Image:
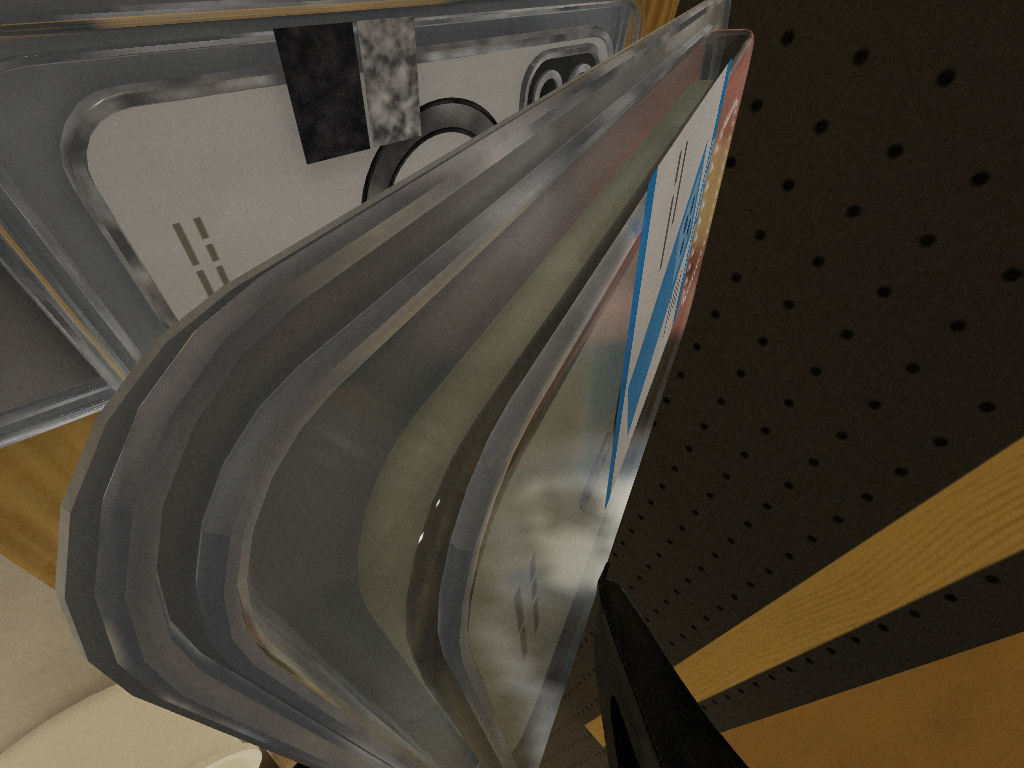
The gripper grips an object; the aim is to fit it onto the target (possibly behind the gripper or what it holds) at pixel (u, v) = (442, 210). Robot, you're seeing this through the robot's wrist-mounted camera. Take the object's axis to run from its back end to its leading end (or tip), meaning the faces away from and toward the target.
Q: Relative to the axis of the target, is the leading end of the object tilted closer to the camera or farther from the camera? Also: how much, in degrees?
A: closer, 9°
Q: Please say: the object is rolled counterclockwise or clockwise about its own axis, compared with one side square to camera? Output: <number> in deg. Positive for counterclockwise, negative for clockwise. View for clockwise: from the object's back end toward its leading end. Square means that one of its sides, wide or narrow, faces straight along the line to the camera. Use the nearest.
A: 33
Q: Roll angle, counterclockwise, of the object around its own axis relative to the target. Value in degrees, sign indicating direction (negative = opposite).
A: 1
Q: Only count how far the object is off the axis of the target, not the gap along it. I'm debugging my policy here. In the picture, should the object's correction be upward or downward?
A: Downward
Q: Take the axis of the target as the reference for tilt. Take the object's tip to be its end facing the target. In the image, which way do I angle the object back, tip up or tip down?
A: Tip up
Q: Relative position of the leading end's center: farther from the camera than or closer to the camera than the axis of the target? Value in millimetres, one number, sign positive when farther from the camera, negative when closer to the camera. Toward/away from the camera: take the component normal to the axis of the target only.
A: 7
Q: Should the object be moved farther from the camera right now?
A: No
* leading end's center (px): (622, 296)
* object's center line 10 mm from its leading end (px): (662, 304)
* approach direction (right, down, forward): [-0.70, -0.57, 0.43]
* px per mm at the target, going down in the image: 3.5
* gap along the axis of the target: 60 mm
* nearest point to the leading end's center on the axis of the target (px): (600, 311)
